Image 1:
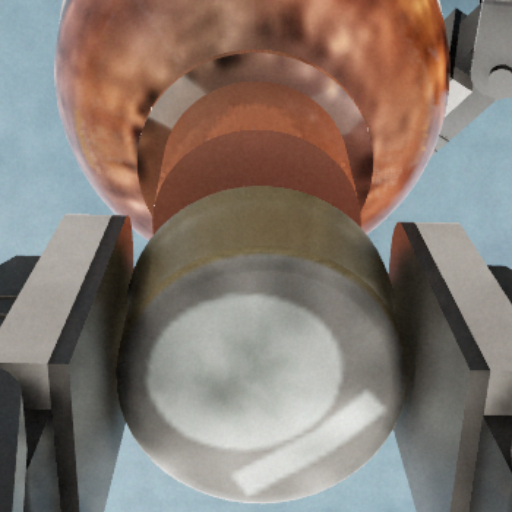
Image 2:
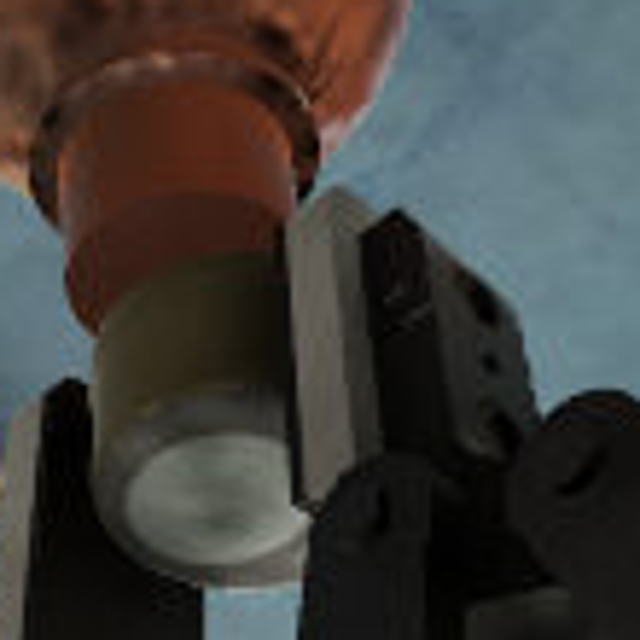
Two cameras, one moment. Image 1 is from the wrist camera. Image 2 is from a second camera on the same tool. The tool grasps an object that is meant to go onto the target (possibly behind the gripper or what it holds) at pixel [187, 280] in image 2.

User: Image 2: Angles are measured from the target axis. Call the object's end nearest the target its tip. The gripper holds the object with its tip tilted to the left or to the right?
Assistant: The tip is tilted to the right.
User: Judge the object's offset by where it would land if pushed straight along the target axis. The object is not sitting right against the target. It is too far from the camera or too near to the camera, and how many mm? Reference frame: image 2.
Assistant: Too far from the camera, by 5.0 mm.
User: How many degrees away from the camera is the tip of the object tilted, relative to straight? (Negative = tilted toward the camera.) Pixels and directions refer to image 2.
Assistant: 6°
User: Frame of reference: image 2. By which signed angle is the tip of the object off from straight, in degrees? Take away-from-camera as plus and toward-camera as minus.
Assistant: +6°
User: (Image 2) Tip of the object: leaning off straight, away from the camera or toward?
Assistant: Away
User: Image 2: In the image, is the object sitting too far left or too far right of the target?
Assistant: Right
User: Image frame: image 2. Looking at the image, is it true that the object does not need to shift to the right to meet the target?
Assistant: Yes
